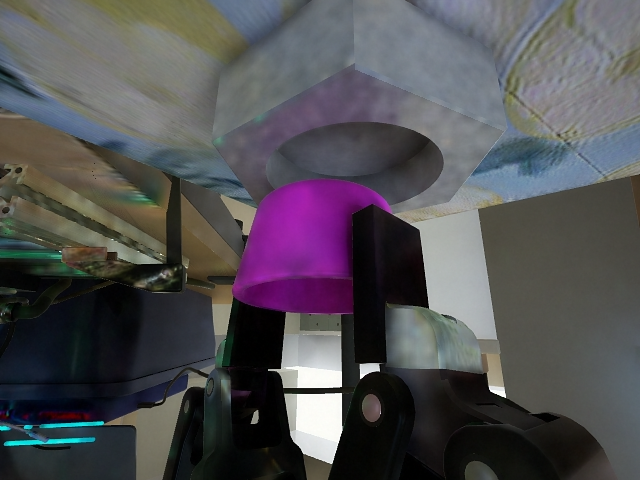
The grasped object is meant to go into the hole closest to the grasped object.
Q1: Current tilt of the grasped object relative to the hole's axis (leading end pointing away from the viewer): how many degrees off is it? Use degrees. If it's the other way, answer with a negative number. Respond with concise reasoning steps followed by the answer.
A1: If it were straight, the grasped object would be seen about 68° from end-on
It's seen about 61° from end-on
Its rear end leans 68 - 61 = 7° toward the viewer, so its leading end points away from the viewer
So: +7

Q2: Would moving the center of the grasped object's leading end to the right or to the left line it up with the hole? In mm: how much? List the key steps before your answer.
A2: Leading end at (323, 211), hole at (352, 178)
Gap along the axis ≈ 7.1 mm
Pushed straight in, it lands at (324, 194)
Its miss has a component of 27.9 px to the left
Scale that way ≈ 2.72 px/mm
Offset = 27.9 / 2.72 = 10.3 mm
So: Right, 10.3 mm

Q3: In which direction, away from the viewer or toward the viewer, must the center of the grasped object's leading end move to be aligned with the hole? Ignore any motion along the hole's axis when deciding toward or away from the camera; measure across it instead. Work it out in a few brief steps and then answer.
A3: Leading end at (323, 211), hole at (352, 178)
Gap along the axis ≈ 7.1 mm
Pushed straight in, it lands at (324, 194)
Its miss has a component of 15.1 px away from the viewer
Scale that way ≈ 1.24 px/mm
Offset = 15.1 / 1.24 = 12.2 mm
So: Toward

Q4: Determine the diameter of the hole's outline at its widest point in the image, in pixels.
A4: 178 px

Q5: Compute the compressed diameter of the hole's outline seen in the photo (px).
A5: 89 px

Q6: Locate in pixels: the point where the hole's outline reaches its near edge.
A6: (357, 121)

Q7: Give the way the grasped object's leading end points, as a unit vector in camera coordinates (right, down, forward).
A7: [0.02, -0.92, 0.39]

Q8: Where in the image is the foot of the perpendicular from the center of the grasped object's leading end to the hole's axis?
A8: (352, 197)
